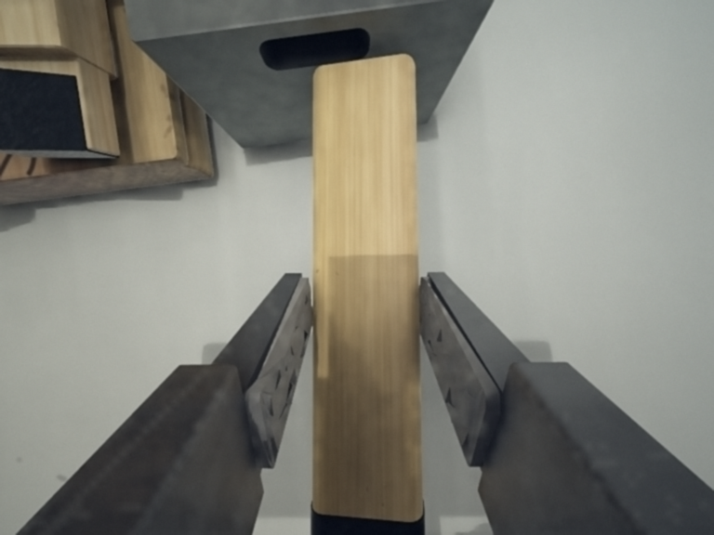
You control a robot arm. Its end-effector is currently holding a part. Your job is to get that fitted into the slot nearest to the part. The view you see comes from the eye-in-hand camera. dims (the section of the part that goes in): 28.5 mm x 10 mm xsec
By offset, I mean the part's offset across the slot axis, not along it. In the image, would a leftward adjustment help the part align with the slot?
Yes
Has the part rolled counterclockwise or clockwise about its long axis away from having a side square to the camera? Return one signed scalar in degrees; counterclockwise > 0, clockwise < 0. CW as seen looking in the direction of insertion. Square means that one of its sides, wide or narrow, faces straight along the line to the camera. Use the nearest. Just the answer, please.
8
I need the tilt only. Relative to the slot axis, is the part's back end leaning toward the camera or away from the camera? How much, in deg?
5 deg toward
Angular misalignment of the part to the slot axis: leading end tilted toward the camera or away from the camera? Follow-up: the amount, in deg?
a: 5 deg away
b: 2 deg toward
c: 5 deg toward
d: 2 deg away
a
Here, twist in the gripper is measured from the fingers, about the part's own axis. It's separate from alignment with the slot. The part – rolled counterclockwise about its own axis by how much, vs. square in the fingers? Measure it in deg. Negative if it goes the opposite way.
10
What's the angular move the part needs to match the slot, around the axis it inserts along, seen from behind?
10 degrees clockwise
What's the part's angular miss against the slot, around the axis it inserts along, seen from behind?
10 degrees counterclockwise
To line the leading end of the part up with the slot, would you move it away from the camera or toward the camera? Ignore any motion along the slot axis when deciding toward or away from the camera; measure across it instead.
Toward
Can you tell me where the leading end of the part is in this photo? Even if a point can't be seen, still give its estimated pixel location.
[363, 70]
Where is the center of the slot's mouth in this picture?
[315, 50]
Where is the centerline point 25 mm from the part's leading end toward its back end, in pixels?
[364, 157]
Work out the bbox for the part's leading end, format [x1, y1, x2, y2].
[313, 51, 414, 87]
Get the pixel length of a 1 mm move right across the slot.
3.7
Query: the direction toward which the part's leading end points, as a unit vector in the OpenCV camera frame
[-0.01, -1.00, 0.05]
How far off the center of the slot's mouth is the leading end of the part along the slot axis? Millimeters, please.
5.4 mm
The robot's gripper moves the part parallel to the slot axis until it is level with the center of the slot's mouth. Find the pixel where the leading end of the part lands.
[360, 51]
